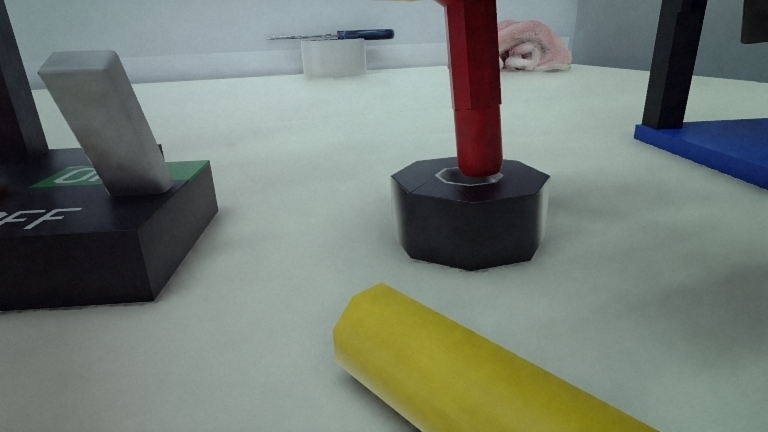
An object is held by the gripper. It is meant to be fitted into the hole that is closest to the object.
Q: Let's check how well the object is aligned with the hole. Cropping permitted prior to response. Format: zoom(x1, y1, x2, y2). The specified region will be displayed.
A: zoom(320, 0, 550, 230)
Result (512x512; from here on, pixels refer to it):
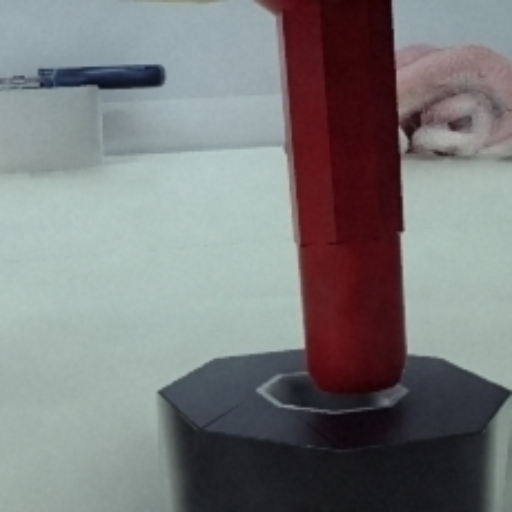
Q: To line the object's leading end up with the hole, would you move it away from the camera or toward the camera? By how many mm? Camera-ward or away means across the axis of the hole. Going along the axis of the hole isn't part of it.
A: away, 3.0 mm
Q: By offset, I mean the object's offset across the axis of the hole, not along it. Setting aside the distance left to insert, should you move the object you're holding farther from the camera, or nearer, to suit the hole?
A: Farther
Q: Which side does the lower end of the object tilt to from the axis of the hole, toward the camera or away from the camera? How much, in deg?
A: toward, 5 deg
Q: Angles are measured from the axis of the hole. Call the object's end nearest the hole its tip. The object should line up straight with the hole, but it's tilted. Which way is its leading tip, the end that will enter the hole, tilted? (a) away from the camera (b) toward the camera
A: b
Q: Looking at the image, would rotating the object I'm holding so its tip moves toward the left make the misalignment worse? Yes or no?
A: No
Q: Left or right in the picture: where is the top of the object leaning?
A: Left
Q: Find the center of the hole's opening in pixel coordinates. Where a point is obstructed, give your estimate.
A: (331, 390)
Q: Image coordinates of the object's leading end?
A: (358, 386)
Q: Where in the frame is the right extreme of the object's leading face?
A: (404, 382)
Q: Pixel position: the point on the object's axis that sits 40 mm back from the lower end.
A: (336, 63)
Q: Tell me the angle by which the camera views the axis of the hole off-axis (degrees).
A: 73 deg
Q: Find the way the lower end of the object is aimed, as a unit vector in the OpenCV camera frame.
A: [0.12, 0.96, 0.27]
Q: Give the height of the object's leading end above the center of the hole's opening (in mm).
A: 1.5 mm
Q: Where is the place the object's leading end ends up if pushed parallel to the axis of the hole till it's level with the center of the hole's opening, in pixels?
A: (357, 397)
